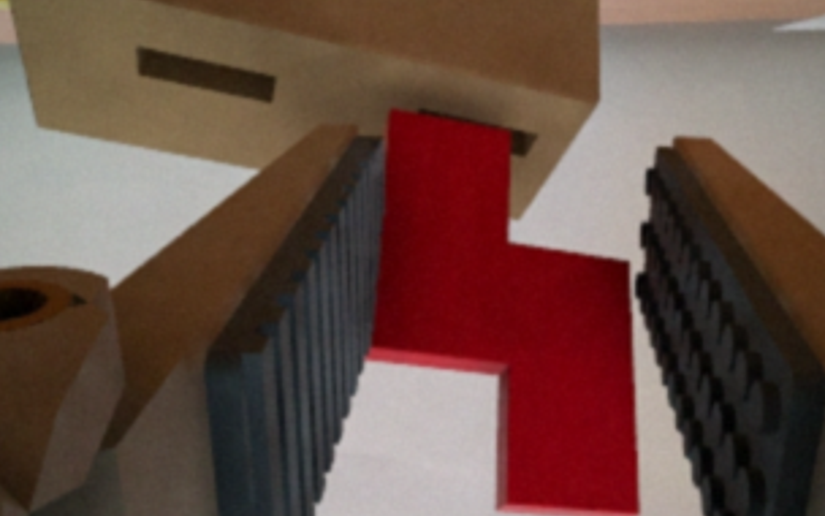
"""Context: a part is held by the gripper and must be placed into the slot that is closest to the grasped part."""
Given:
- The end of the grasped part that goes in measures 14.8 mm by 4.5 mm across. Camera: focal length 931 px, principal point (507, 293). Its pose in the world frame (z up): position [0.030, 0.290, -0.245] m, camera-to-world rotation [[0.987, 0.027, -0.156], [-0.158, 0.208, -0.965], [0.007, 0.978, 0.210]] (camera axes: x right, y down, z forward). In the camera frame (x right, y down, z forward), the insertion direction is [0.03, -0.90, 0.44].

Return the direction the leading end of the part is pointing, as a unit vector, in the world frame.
[-0.07, -0.58, -0.81]
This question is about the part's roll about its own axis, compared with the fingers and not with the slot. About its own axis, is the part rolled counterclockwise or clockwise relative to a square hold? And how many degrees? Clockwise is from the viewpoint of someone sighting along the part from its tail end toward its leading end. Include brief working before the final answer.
Across its leading end, its midline runs from (387, 117) to (506, 139)
Square in the fingers, that would run from (386, 127) to (508, 130)
So it's rolled about 16° clockwise
=> Clockwise, 16°
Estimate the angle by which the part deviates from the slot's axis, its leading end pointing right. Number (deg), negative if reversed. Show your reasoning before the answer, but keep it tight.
Leading end at (447, 128)
30 mm back along its center line: (435, 364)
If it were straight, that would be at (430, 360)
The difference has a component of 5.1 px right
At about 9.37 px/mm, that's 5.1 / 9.37 = 0.5 mm
Its tail end leans asin(0.5 / 30) = 1° that way, so its leading end points left
=> -1
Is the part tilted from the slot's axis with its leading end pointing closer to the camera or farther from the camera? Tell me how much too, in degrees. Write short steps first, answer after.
If it were straight, the part would be seen about 54° from end-on
It's seen about 56° from end-on
Its tail end leans 56 - 54 = 2° farther from the camera, so its leading end points closer to the camera
=> Closer, 2°
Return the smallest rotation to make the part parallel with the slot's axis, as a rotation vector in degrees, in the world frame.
[-2, 0, 0]
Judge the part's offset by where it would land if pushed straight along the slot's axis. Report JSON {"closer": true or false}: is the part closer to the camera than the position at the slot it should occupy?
{"closer": true}
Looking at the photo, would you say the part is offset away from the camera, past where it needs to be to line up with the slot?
No
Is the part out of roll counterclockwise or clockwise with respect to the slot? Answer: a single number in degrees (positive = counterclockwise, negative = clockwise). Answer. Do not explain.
1
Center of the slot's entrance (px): (474, 133)
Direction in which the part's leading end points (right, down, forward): [0.02, -0.91, 0.41]
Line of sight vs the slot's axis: 55°
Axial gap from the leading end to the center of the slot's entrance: 3.7 mm
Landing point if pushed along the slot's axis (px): (449, 104)
